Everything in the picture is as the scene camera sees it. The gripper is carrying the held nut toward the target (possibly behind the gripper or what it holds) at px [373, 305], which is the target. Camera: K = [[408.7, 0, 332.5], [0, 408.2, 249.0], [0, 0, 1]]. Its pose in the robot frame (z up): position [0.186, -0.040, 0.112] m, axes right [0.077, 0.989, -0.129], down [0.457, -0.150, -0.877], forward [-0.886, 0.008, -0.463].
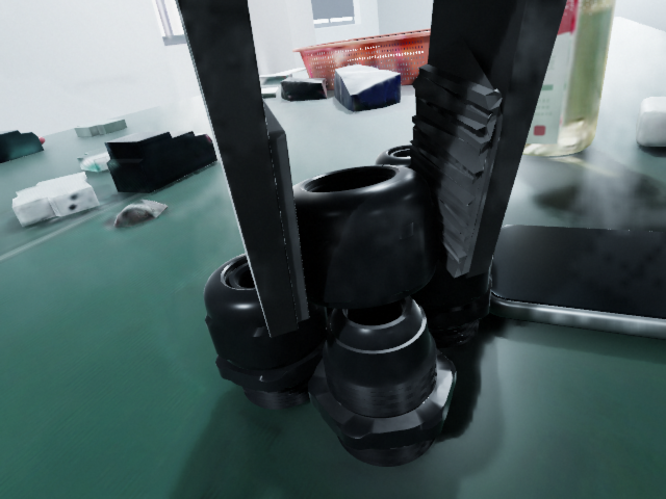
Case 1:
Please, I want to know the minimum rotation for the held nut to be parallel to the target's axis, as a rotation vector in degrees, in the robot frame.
[-2, 6, 0]
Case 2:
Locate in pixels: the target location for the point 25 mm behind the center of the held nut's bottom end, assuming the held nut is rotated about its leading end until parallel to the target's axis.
(354, 186)
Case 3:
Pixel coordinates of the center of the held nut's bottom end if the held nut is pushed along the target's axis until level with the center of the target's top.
(366, 295)
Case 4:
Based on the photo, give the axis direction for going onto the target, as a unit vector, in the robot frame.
[0.00, 0.00, -1.00]
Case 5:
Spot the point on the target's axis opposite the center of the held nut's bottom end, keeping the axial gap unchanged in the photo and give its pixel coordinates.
(371, 282)
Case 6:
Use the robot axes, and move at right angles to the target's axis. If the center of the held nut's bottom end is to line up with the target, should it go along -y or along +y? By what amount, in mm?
+y, 1.3 mm
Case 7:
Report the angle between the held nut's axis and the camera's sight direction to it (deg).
64 degrees
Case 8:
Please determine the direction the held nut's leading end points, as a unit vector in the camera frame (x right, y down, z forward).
[0.17, 0.92, 0.37]
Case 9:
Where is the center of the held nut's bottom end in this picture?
(364, 273)
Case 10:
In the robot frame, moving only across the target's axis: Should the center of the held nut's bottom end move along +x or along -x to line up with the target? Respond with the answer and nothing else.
+x
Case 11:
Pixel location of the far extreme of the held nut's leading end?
(361, 247)
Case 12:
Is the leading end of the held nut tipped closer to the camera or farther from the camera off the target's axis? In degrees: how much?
closer, 6 degrees
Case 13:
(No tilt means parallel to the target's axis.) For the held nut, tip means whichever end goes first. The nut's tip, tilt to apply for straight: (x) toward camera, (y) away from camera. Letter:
y
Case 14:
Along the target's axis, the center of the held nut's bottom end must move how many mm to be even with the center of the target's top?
7.3 mm
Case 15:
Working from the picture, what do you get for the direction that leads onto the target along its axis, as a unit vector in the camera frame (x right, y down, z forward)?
[0.13, 0.88, 0.46]
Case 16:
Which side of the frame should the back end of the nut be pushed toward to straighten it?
Right
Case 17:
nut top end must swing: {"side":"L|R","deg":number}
{"side":"R","deg":2}
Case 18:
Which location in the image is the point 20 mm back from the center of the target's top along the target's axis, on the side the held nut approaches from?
(367, 239)
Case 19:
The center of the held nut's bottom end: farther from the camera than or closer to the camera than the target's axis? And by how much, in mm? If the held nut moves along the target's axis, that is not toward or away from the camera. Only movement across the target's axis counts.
farther, 5.1 mm
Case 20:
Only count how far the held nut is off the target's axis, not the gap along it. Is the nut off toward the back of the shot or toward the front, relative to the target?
Toward the back
